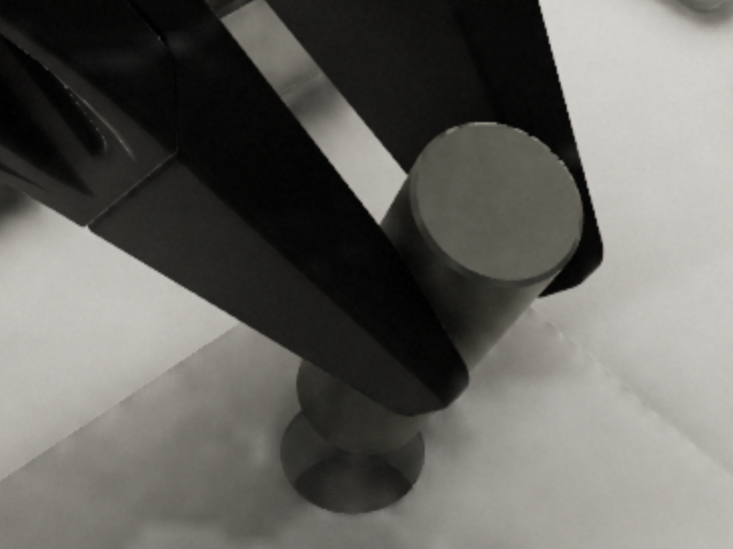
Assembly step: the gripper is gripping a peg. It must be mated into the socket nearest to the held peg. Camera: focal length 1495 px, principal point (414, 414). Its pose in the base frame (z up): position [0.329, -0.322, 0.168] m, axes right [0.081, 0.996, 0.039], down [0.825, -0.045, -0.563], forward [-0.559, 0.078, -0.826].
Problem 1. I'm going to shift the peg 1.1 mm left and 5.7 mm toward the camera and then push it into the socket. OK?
Not yet. Tilt the peg's top 14° left and 15° away from the camera, pivoting on its leading end. Then make that move, and push it straight in.
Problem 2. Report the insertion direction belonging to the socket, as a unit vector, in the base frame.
[0.00, 0.00, -1.00]
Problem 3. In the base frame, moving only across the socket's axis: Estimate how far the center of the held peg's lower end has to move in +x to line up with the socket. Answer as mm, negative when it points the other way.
5.7
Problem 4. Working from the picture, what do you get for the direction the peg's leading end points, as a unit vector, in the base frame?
[-0.26, -0.22, -0.94]
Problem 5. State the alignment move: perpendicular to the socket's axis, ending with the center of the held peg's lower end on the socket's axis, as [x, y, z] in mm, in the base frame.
[5.7, -1.5, 0.0]
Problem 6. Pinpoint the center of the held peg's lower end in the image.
(362, 390)
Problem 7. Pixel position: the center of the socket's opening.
(352, 451)
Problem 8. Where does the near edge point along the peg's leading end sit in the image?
(357, 455)
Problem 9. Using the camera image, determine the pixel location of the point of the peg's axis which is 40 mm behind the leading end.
(466, 247)
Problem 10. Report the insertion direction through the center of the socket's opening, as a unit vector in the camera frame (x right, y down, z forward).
[-0.04, 0.56, 0.83]
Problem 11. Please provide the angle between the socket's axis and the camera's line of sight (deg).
33°
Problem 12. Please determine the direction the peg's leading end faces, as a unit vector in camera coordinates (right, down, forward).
[-0.27, 0.32, 0.91]
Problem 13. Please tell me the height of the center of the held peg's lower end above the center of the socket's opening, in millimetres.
4.3 mm
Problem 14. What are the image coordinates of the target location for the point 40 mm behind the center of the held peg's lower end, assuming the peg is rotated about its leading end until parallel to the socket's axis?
(367, 149)
